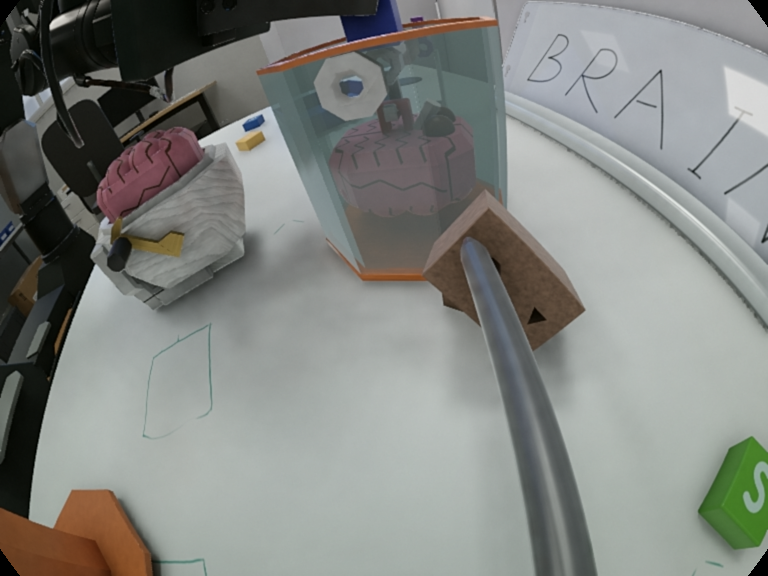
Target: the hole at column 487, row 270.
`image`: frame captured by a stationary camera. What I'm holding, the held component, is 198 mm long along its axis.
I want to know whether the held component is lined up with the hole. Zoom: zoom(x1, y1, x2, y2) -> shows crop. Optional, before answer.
zoom(380, 160, 530, 310)
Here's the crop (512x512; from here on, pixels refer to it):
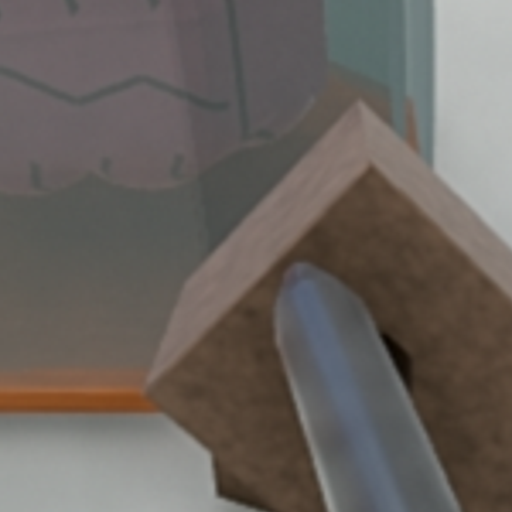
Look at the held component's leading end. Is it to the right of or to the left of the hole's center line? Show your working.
Leading end at (299, 274), hole at (368, 376)
Gap along the axis ≈ 0.6 mm
Pushed straight in, it lands at (299, 271)
Its miss has a component of 68.6 px left
Scale that way ≈ 13.19 px/mm
Offset = 68.6 / 13.19 = 5.2 mm
Answer: left
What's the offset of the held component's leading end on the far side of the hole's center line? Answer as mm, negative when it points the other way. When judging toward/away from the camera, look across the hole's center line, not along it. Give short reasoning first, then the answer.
Leading end at (299, 274), hole at (368, 376)
Gap along the axis ≈ 0.6 mm
Pushed straight in, it lands at (299, 271)
Its miss has a component of 103.5 px to the near side
Scale that way ≈ 12.5 px/mm
Offset = 103.5 / 12.5 = 8.3 mm
Answer: -8.3
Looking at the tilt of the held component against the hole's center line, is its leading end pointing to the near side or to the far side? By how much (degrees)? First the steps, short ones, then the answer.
Leading end at (299, 274)
20 mm back along its center line: (360, 425)
If it were straight, that would be at (288, 384)
The difference has a component of 44.7 px to the far side
At about 15.9 px/mm, that's 44.7 / 15.9 = 2.8 mm
Its back end leans asin(2.8 / 20) = 8° that way, so its leading end points to the near side
Answer: near side, 8°
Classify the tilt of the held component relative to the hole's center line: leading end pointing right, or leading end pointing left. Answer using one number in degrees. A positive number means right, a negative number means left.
-12
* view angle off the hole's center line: 23°
